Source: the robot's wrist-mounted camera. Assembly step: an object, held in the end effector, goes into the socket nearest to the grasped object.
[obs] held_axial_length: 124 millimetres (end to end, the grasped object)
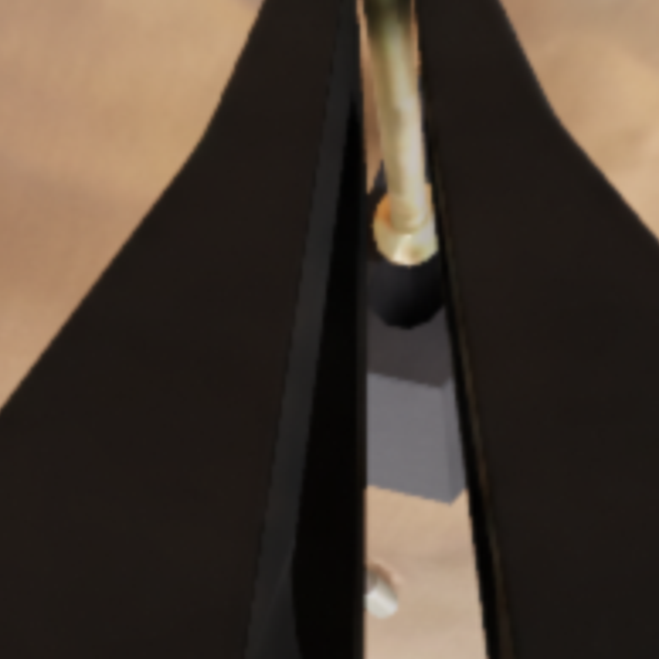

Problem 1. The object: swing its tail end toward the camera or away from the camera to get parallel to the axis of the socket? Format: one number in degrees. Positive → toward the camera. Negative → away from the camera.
-13.1
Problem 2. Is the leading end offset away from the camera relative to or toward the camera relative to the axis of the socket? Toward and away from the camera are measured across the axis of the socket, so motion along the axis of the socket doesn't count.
Away
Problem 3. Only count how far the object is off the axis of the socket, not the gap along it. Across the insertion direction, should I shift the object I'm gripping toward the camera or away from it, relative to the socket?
I should shift it toward the camera.
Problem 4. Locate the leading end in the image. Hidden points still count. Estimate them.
[410, 226]
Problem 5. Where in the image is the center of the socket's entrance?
[408, 286]
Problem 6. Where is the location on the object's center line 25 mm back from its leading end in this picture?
[402, 143]
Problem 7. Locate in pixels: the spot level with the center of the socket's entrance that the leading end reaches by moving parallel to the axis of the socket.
[413, 257]
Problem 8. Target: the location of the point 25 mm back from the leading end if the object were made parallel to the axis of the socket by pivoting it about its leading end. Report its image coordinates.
[397, 92]
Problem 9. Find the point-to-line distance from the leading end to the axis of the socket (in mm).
3.7
